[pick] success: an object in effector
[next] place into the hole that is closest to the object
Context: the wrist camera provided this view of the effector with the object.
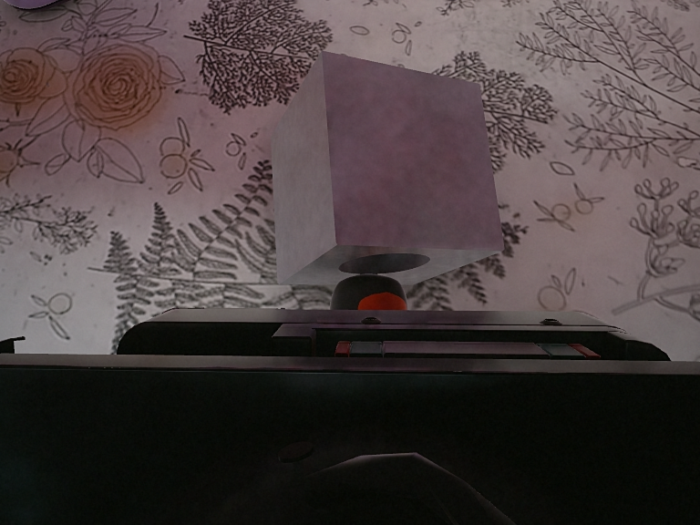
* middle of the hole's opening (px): (383, 264)
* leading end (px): (368, 276)
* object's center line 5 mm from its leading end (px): (368, 292)
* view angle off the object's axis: 77.3°
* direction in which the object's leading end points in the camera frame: [0.00, -0.97, 0.25]
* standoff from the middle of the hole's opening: 2.5 mm
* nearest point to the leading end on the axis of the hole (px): (384, 272)
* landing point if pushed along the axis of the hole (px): (367, 267)
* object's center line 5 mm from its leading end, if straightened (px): (369, 292)

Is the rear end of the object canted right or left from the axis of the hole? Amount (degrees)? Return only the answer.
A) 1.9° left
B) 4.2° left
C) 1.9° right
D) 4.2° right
B

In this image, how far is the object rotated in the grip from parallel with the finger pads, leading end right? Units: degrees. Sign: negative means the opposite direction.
-0.9

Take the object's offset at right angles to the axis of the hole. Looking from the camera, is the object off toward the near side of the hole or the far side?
Far side

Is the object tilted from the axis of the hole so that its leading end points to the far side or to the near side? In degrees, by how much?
far side, 1.7°

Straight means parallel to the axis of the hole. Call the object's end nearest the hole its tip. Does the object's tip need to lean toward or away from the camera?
It needs to lean toward the camera.
